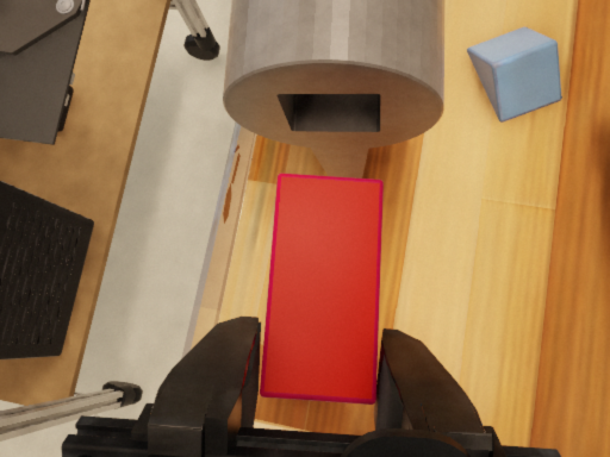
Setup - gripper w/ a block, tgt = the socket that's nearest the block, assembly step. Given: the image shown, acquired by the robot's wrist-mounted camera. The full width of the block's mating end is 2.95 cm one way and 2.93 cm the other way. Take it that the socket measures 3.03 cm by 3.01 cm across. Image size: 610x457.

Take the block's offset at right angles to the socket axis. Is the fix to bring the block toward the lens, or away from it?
Away from the lens, 3 mm.
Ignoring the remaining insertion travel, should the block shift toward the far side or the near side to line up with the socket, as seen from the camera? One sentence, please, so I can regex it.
It should shift toward the far side.
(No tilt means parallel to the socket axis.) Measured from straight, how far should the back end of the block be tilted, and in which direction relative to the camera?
3°, away from the camera
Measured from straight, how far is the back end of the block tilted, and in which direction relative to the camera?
3°, toward the camera
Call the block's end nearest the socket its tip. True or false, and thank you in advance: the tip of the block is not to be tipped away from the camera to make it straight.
True
